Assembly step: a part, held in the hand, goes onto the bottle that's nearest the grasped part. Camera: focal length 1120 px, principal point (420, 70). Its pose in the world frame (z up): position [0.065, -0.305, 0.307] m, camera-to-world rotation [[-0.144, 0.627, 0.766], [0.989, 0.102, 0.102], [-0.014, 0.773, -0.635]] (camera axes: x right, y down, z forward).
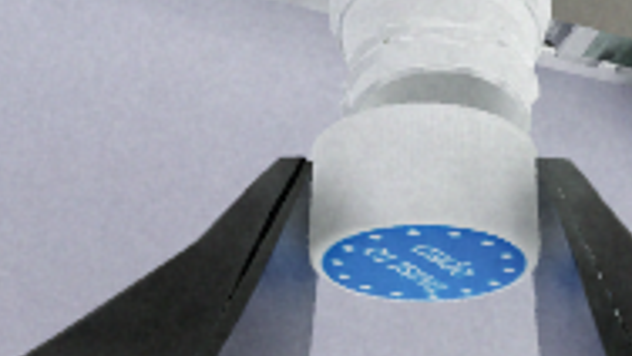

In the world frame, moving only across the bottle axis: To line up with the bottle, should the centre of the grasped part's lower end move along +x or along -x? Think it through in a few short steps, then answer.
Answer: Move right ≈ 2.0 mm, along [-0.15, 0.99, 0.00]
Move farther from the camera ≈ -2.7 mm, along [0.99, 0.15, 0.00]
x: 2.0 × -0.15 + -2.7 × 0.99 = -3.0 mm
So: -x

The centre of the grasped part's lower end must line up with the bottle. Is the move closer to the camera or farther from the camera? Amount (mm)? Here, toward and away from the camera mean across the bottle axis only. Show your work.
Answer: Leading end at (424, 157), bottle at (439, 124)
Gap along the axis ≈ 3.6 mm
Pushed straight on, it lands at (424, 136)
Its miss has a component of 11.8 px farther from the camera
Scale that way ≈ 4.35 px/mm
Offset = 11.8 / 4.35 = 2.7 mm
So: closer, 2.7 mm

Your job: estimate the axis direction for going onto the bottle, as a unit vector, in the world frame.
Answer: [0.00, 0.00, -1.00]

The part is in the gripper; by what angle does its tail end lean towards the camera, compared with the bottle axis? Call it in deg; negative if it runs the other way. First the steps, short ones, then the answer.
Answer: Leading end at (424, 157)
10 mm back along its center line: (423, 226)
If it were straight, that would be at (423, 221)
The difference has a component of 5.7 px farther from the camera
At about 4.06 px/mm, that's 5.7 / 4.06 = 1.4 mm
Its tail end leans asin(1.4 / 10) = 8° that way, so its leading end points closer to the camera
So: -8

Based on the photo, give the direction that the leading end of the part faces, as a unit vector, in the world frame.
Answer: [-0.14, -0.03, -0.99]

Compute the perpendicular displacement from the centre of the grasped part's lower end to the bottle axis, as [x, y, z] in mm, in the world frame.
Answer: [-3.0, 1.6, 0.0]
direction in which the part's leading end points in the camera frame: [0.01, -0.85, 0.52]
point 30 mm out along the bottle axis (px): (438, 328)
